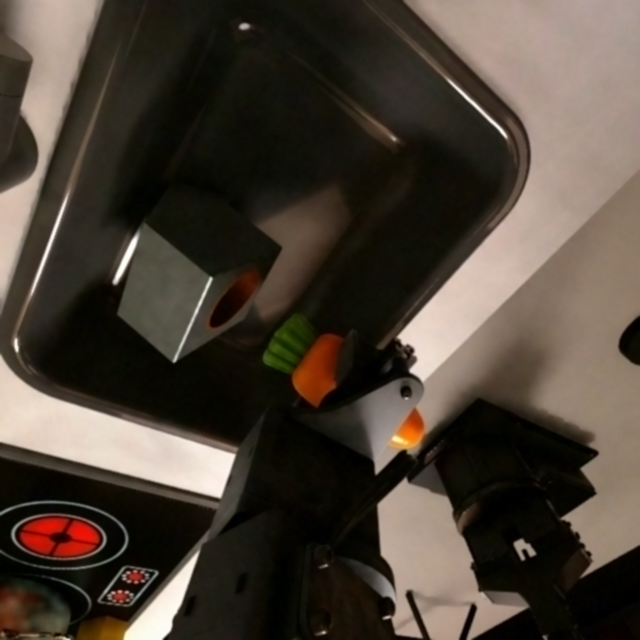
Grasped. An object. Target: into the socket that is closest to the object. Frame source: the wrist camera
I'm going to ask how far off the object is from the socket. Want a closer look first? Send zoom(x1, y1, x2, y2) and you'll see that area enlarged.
zoom(180, 170, 490, 480)
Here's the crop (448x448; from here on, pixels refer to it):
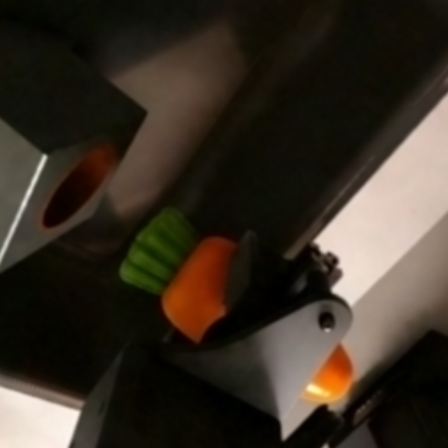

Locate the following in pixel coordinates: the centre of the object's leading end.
(137, 234)

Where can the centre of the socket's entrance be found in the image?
(79, 188)

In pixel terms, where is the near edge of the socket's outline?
(66, 177)

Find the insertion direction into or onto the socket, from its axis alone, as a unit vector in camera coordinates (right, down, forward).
[-0.77, -0.62, 0.11]

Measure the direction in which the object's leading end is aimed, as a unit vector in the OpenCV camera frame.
[-0.81, -0.59, 0.05]

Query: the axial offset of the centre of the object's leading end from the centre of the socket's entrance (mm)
26

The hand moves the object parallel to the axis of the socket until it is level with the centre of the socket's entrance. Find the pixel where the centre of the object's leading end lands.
(83, 189)

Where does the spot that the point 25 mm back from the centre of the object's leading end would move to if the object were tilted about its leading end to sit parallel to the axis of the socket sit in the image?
(191, 278)

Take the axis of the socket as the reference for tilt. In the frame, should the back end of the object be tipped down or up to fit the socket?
down

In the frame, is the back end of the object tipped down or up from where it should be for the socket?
up

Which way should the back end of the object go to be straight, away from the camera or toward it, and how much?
Toward the camera, 3.6 degrees.
